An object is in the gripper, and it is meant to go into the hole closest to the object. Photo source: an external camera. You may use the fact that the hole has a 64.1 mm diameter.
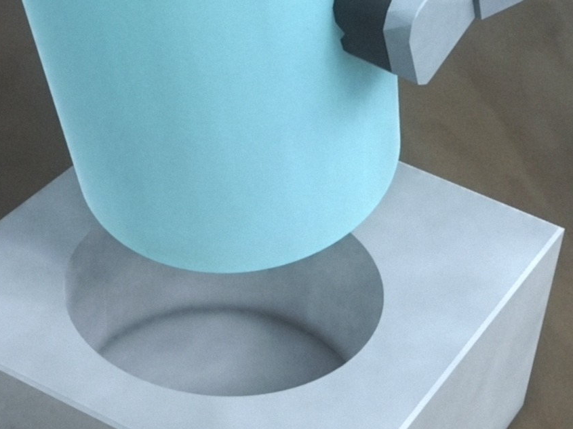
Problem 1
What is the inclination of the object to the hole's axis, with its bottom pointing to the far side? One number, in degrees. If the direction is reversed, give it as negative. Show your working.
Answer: If it were straight, the object would be seen about 55° from end-on
It's seen about 43° from end-on
Its rear end leans 55 - 43 = 12° to the near side, so its bottom points to the far side
Answer: +12
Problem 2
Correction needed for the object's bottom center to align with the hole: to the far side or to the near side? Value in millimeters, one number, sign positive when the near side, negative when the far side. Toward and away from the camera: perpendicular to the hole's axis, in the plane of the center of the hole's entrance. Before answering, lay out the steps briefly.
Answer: Bottom at [239, 146], hole at [226, 284]
Gap along the axis ≈ 24.8 mm
Pushed straight in, it lands at [234, 244]
Its miss has a component of 40.4 px to the far side
Scale that way ≈ 3.12 px/mm
Offset = 40.4 / 3.12 = 12.9 mm
Answer: +12.9
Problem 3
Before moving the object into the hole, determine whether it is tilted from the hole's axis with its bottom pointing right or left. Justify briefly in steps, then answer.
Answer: Bottom at [239, 146]
30 mm back along its center line: [219, 33]
If it were straight, that would be at [245, 12]
The difference has a component of 25.1 px left
At about 5.53 px/mm, that's 25.1 / 5.53 = 4.5 mm
Its rear end leans asin(4.5 / 30) = 9° that way, so its bottom points right
Answer: right
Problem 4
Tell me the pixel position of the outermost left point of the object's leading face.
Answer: [78, 153]
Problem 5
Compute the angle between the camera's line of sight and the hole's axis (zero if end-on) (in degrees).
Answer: 49
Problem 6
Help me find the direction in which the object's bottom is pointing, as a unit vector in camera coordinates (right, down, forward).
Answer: [0.03, 0.58, 0.81]
